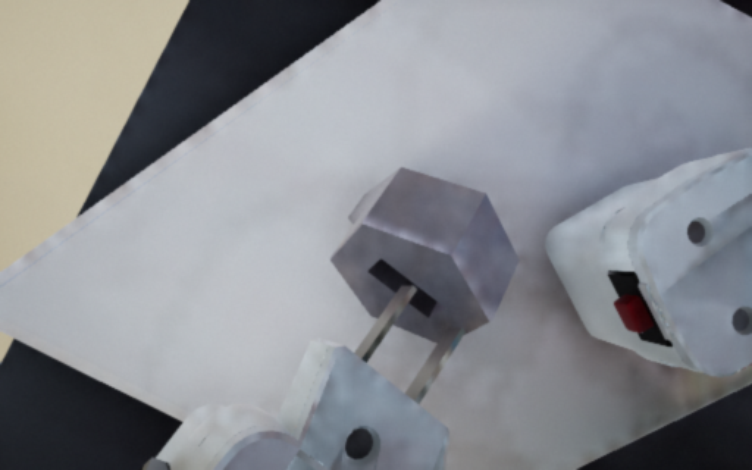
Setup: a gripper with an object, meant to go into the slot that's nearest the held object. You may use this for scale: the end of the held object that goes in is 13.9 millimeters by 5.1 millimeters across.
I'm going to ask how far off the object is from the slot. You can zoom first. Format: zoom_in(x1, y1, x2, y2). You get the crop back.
zoom_in(200, 100, 570, 470)
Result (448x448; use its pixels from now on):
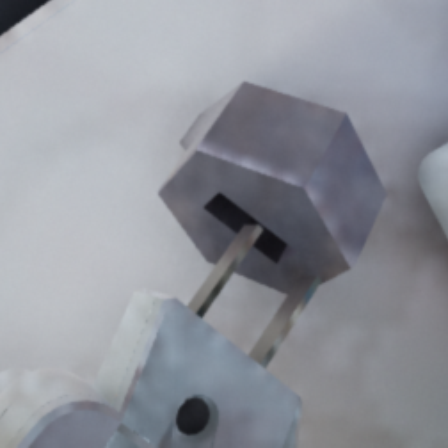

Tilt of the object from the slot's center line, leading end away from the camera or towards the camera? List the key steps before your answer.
If it were straight, the object would be seen about 58° from end-on
It's seen about 75° from end-on
Its tail end leans 75 - 58 = 17° away from the camera, so its leading end points towards the camera
Final answer: towards

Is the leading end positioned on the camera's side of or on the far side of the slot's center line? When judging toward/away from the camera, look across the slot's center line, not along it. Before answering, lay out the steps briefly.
Leading end at [283, 252], slot at [249, 229]
Gap along the axis ≈ 1.5 mm
Pushed straight in, it lands at [287, 244]
Its miss has a component of 5.1 px towards the camera
Scale that way ≈ 3.43 px/mm
Offset = 5.1 / 3.43 = 1.5 mm
Final answer: camera's side

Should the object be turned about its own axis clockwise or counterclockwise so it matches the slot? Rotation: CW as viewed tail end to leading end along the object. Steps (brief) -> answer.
Across its leading end, its midline runs from [250, 224] to [314, 279]
Matched to the slot, that would run from [247, 224] to [318, 279]
So it's rolled about 10° clockwise
Final answer: counterclockwise

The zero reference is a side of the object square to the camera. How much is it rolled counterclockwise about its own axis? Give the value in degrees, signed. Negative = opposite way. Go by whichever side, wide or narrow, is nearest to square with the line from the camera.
-24

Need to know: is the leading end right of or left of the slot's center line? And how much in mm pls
6.3 mm right
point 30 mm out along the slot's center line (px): [152, 394]
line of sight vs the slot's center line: 58°
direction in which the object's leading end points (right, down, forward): [0.57, -0.76, 0.30]
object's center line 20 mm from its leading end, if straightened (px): [224, 361]
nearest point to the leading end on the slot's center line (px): [245, 236]
